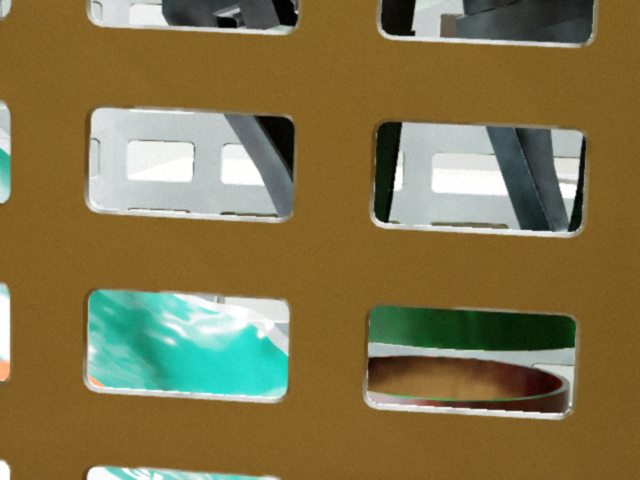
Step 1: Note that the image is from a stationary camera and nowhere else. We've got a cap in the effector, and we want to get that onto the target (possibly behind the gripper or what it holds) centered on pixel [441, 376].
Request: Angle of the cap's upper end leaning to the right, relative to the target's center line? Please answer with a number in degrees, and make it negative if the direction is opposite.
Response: 0
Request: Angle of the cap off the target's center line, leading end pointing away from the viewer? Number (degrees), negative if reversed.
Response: -1
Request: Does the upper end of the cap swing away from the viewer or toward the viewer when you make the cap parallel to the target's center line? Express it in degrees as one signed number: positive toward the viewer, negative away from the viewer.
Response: +1
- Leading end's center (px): x=456, y=330
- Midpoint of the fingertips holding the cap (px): x=467, y=303
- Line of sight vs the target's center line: 80°
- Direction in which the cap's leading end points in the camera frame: [-0.03, 1.00, 0.08]
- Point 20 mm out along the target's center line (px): x=445, y=290
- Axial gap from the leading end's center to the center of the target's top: 11 mm
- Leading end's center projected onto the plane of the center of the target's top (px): x=454, y=375
